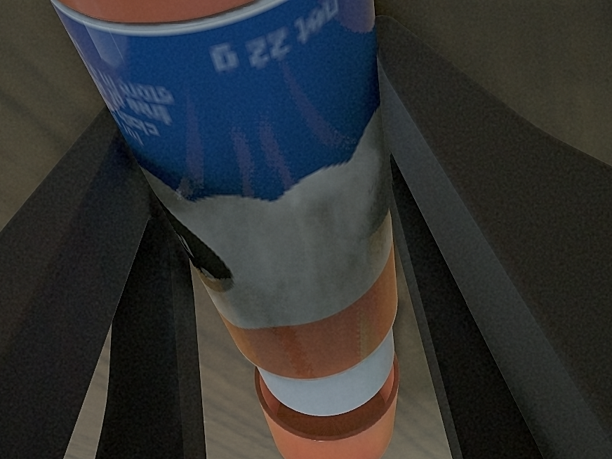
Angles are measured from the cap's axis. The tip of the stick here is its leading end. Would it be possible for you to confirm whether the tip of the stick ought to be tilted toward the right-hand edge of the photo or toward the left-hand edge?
It ought to be tilted toward the left-hand edge.

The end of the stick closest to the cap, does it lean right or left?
It leans right.
